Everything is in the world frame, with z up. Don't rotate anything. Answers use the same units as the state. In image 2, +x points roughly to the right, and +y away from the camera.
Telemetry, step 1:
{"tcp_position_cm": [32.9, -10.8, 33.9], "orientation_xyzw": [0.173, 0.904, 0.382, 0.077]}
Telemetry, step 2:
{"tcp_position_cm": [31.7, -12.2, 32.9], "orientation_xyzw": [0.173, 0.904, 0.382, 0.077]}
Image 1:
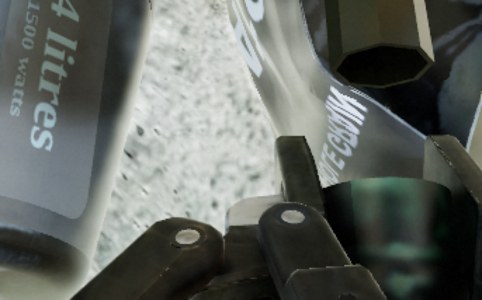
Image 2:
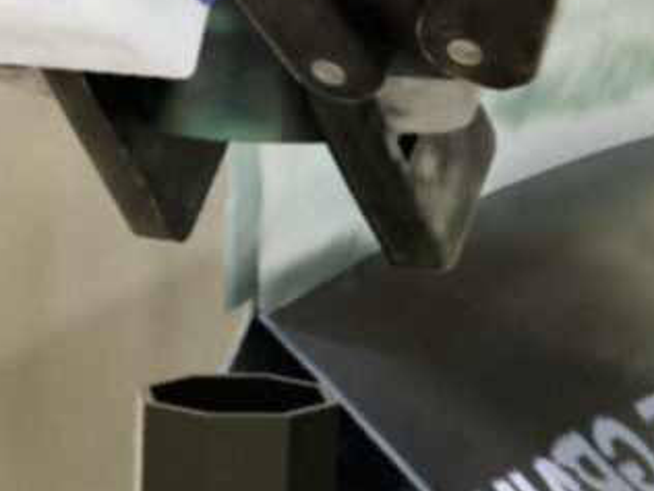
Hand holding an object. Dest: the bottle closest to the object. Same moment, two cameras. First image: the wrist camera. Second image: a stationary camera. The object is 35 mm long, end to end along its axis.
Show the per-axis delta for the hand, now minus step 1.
[-1.2, -1.4, -1.0]

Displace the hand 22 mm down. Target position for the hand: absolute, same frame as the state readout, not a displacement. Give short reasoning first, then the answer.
Now at [31.7, -12.2, 32.9]
Move by [0.0, 0.0, -2.2]
x: 31.7 + 0.0 = 31.7
y: -12.2 + 0.0 = -12.2
z: 32.9 - 2.2 = 30.7
Answer: [31.7, -12.2, 30.7]

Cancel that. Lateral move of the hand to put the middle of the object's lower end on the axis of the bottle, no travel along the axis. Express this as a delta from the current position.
[-0.3, 0.6, 0.0]
